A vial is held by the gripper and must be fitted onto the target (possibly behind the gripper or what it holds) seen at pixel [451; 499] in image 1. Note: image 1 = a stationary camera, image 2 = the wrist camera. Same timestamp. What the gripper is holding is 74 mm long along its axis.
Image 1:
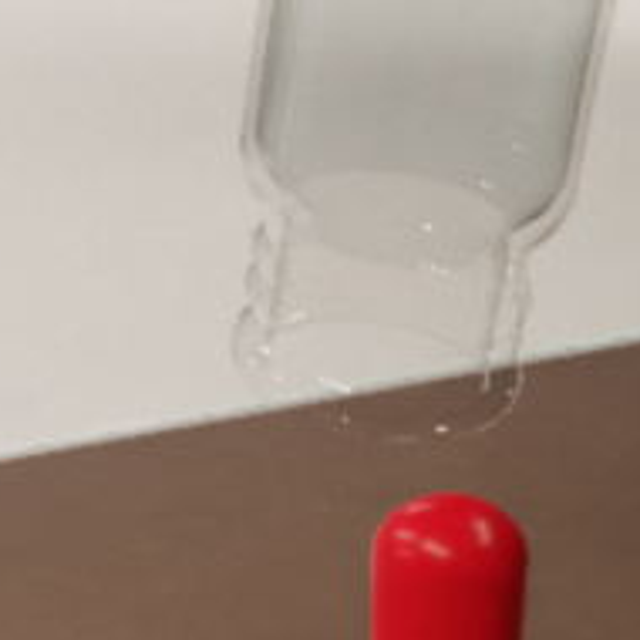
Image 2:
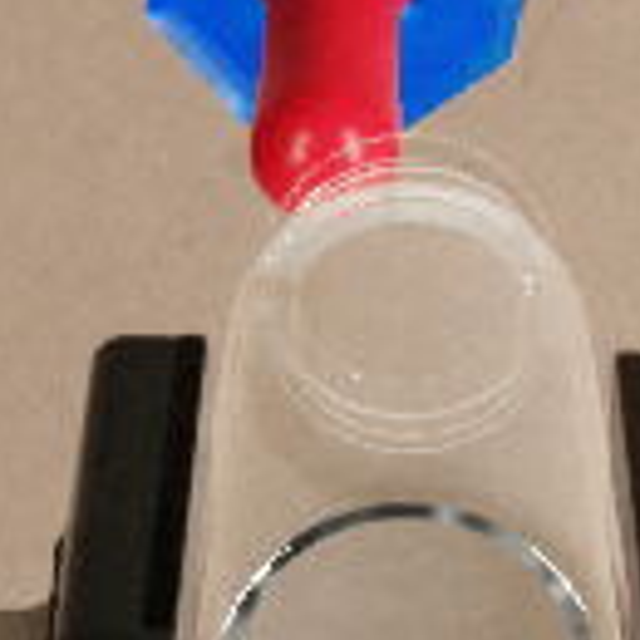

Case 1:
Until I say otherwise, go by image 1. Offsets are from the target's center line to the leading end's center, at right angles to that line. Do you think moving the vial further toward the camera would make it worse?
Yes

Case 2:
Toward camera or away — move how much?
2.8 mm away from the camera.

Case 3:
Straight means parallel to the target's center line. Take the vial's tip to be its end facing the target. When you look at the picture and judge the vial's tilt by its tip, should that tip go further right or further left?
The tip should go further right.

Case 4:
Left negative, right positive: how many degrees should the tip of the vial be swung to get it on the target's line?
7°

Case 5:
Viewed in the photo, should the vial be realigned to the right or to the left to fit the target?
Right

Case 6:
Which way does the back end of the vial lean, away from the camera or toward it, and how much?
Toward the camera, 10 degrees.
